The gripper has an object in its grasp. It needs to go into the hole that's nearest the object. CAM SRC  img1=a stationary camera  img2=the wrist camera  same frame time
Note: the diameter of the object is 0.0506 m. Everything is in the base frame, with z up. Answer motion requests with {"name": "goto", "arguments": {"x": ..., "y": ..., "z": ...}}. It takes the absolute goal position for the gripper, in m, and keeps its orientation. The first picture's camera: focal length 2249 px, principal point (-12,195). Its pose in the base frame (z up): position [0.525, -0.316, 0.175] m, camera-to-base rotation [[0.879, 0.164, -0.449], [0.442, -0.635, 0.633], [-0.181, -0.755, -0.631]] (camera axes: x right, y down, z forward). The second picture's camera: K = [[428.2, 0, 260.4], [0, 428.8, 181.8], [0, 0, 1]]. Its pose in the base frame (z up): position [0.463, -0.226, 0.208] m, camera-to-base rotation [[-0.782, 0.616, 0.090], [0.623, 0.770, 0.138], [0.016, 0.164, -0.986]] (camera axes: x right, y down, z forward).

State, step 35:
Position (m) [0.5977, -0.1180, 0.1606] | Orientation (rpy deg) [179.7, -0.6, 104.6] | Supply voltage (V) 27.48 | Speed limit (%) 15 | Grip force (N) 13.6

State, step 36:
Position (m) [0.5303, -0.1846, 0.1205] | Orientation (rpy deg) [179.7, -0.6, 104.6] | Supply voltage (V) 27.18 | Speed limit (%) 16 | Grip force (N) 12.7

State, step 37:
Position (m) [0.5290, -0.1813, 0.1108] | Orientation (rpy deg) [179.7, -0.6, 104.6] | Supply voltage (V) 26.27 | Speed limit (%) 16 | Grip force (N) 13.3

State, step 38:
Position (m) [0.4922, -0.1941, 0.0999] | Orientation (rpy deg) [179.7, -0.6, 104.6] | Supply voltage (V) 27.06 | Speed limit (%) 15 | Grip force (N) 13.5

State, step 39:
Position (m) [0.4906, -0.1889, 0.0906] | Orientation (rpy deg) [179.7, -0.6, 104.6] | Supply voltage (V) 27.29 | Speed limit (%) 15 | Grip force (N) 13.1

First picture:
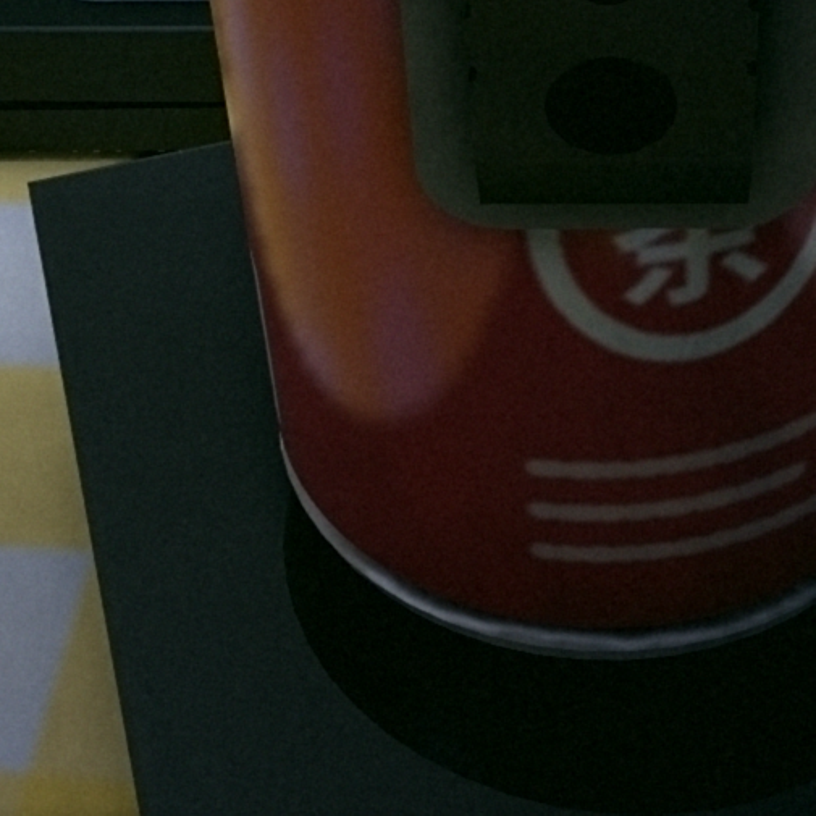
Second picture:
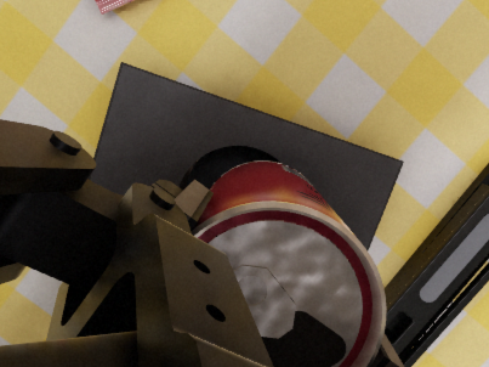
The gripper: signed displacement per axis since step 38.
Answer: [-0.0016, 0.0052, -0.0093]

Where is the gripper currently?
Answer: [0.4906, -0.1889, 0.0906]
